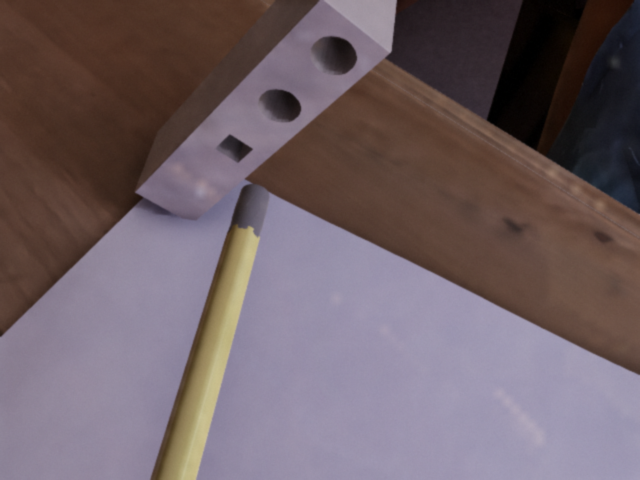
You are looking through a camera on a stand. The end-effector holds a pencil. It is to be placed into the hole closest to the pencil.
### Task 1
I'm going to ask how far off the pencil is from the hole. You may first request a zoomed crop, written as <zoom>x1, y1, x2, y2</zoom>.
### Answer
<zoom>140, 60, 440, 360</zoom>
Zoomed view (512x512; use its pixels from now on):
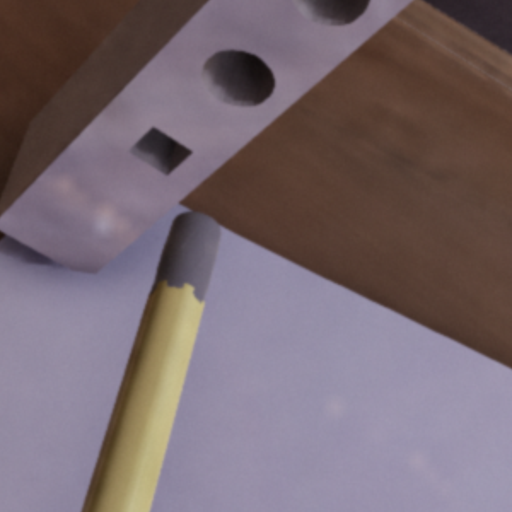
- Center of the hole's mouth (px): (238, 79)
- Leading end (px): (197, 227)
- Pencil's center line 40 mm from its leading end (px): (132, 454)
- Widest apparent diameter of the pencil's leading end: 51 px
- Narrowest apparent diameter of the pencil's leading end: 36 px
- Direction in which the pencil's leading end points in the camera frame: [0.13, -0.72, 0.68]
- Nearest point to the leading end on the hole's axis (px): (198, 240)
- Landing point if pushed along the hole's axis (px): (237, 66)
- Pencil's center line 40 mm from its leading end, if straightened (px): (136, 471)
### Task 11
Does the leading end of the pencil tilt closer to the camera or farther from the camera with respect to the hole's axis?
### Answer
Farther
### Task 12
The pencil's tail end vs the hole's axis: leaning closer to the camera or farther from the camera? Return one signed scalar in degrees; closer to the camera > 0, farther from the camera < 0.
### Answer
5
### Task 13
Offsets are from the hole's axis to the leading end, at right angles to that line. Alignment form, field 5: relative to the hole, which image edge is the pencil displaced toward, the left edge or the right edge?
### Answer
Left edge
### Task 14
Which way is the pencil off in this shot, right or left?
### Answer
It's off to the left.
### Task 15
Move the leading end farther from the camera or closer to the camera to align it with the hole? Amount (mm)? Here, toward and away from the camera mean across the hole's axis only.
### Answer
Farther, 2.6 mm
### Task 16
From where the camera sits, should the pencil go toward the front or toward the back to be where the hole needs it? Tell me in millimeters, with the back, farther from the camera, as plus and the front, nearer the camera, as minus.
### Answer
+2.6 mm
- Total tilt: 5°
